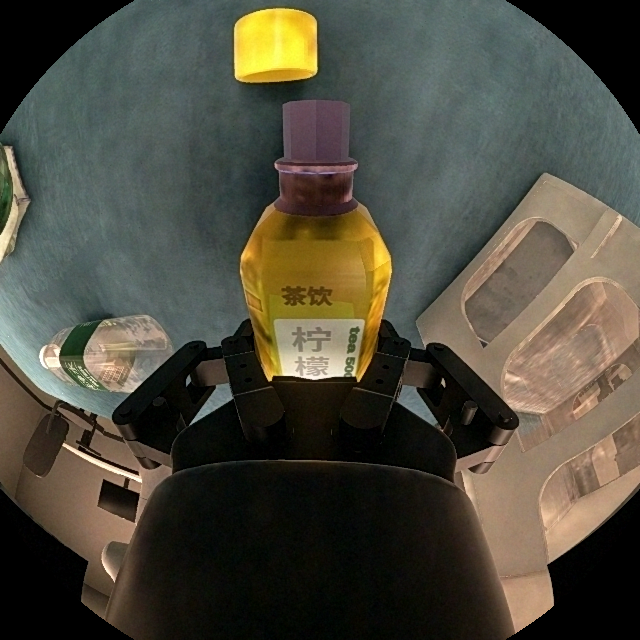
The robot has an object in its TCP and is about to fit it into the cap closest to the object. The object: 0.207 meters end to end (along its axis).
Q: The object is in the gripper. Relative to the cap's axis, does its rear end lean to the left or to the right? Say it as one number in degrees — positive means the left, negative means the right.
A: 0
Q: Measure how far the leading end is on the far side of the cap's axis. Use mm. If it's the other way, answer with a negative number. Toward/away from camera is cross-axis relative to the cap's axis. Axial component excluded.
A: -3
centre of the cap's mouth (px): (276, 76)
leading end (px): (316, 102)
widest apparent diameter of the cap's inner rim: 71 px
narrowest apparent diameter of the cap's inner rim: 11 px
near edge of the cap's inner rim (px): (273, 70)
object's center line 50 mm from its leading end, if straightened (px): (316, 220)
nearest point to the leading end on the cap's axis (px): (276, 104)
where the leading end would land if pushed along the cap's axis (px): (316, 74)
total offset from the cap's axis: 15 mm
